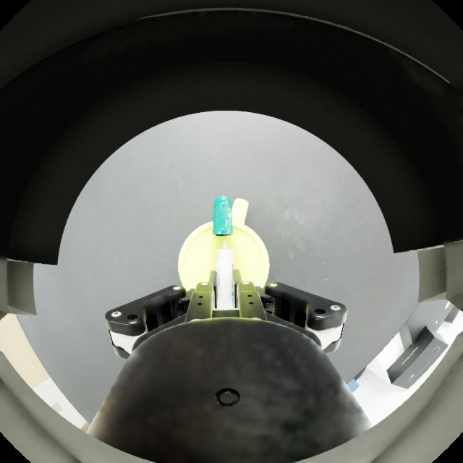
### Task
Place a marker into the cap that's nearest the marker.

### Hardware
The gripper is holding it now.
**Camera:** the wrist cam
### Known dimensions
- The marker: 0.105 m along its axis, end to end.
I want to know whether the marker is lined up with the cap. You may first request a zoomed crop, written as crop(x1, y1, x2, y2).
crop(180, 200, 280, 300)
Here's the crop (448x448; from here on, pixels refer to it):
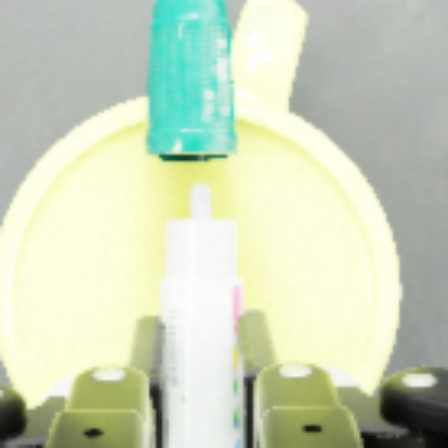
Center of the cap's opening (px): [191, 156]
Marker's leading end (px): [200, 182]
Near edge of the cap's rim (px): [191, 153]
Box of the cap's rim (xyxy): [153, 153, 230, 160]
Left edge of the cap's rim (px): [152, 157]
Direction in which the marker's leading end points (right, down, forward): [-0.02, -0.99, 0.11]
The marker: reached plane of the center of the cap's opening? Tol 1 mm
No
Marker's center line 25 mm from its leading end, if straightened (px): [203, 310]
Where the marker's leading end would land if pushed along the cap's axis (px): [200, 157]
